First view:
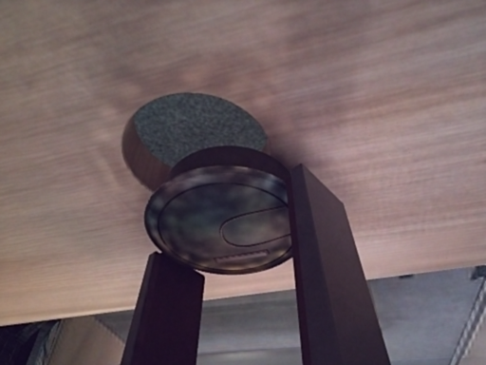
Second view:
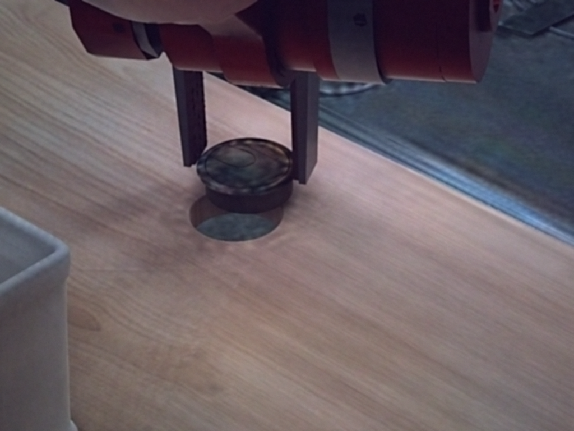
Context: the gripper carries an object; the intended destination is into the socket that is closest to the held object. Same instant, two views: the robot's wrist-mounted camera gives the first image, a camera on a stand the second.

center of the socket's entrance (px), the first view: (197, 158)
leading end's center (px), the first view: (230, 196)
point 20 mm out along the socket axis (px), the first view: (188, 207)
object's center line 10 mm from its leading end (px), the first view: (229, 220)
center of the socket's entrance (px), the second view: (236, 213)
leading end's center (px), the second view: (249, 189)
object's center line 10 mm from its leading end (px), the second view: (248, 172)
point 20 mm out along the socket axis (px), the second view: (235, 178)
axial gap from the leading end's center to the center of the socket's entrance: 3.3 mm
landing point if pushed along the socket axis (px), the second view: (249, 194)
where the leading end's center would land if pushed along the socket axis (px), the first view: (231, 189)
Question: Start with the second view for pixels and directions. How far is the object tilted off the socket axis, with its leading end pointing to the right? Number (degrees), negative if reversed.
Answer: +1
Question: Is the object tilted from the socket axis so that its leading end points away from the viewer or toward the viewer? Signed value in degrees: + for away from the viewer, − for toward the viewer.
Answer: 0
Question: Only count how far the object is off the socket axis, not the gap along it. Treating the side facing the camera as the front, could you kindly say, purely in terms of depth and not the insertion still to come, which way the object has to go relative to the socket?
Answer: Toward the front
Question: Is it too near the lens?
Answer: No
